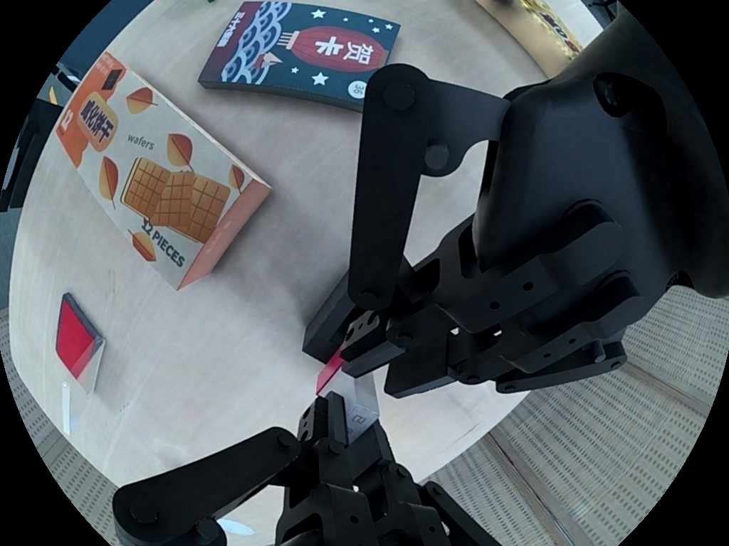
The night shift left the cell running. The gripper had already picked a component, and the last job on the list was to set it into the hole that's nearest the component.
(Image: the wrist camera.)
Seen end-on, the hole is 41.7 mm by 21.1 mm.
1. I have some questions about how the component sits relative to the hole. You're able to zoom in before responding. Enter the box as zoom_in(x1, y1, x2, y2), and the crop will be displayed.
zoom_in(240, 240, 430, 430)
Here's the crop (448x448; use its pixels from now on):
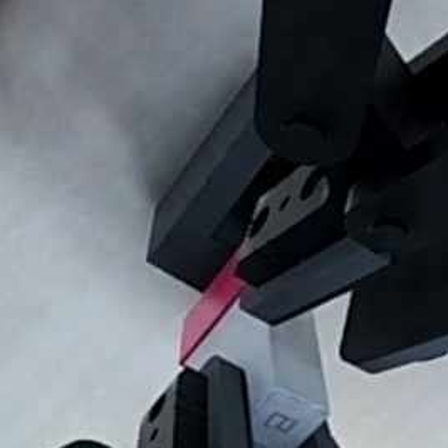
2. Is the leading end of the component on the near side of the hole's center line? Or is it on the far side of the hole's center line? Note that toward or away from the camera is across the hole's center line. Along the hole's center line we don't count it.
Far side
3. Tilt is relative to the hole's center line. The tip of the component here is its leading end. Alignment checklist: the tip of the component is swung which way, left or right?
right
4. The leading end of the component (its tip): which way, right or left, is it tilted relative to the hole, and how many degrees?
Right, 2°
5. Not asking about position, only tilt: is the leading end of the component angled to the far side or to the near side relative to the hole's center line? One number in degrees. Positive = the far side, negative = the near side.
1
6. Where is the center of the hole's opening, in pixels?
(281, 200)
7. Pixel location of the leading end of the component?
(244, 289)
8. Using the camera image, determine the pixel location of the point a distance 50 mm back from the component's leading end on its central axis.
(250, 403)
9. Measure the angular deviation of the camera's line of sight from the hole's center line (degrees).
24°
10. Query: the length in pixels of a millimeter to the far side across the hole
3.2
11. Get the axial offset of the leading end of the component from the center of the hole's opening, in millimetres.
5.1 mm
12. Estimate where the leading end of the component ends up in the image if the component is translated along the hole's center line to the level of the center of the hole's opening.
(242, 280)
